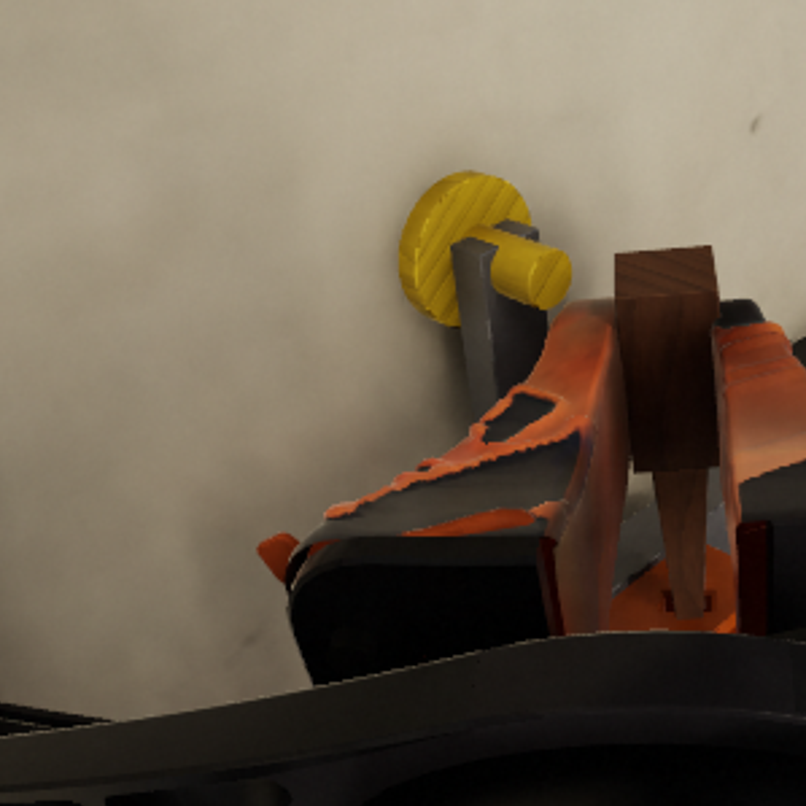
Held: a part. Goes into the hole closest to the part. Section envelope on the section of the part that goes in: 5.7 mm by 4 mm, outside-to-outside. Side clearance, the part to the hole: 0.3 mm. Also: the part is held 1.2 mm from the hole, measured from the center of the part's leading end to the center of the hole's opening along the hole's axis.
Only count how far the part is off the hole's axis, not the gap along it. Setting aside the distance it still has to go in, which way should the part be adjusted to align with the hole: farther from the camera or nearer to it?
Farther

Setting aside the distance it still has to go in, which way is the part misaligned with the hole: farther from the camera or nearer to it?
Nearer

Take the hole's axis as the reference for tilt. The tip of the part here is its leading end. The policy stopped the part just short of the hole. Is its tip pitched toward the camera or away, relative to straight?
Its tip is pitched away from the camera.

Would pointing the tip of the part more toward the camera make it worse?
No

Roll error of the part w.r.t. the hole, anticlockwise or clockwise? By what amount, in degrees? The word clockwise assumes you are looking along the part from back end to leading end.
Unclear from this view: somewhere between 20 degrees clockwise and 10 degrees anticlockwise. A closer look or another angle would help.

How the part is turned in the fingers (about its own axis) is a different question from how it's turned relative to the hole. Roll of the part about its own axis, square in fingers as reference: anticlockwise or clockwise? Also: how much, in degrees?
Can't tell exactly from this view: probably between 12 degrees clockwise and 18 degrees anticlockwise. A closer look or another angle would help.

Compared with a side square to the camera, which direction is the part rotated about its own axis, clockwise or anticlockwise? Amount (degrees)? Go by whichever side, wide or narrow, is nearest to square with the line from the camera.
Hard to tell from this view: probably between 8 degrees clockwise and 22 degrees anticlockwise. A closer look or another angle would help.
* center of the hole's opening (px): (688, 601)
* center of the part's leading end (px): (689, 611)
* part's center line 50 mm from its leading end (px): (674, 395)
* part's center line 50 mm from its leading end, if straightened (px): (675, 372)
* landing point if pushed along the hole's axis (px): (689, 616)
